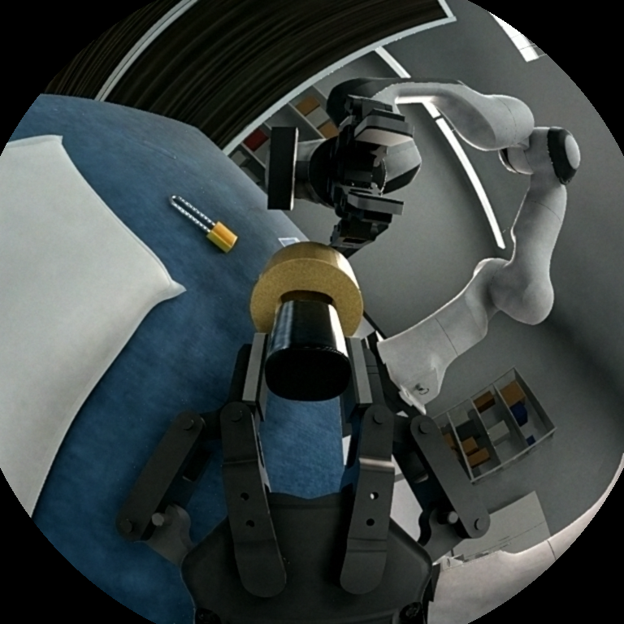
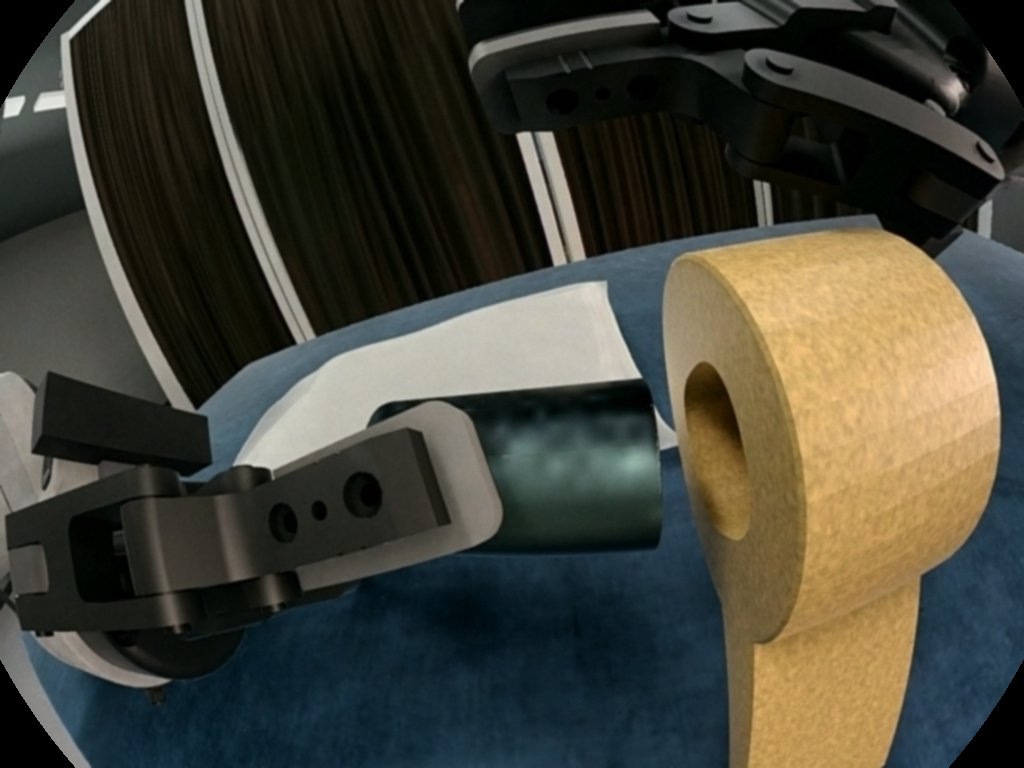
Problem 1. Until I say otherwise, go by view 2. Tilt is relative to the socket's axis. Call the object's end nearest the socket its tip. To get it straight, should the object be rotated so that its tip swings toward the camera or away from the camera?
Toward the camera
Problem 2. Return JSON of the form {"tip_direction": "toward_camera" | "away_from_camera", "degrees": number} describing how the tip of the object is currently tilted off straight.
{"tip_direction": "away_from_camera", "degrees": 1.9}
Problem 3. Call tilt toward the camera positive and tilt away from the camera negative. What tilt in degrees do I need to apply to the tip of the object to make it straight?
+1.9°
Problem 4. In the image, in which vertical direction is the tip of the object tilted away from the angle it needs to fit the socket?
Down
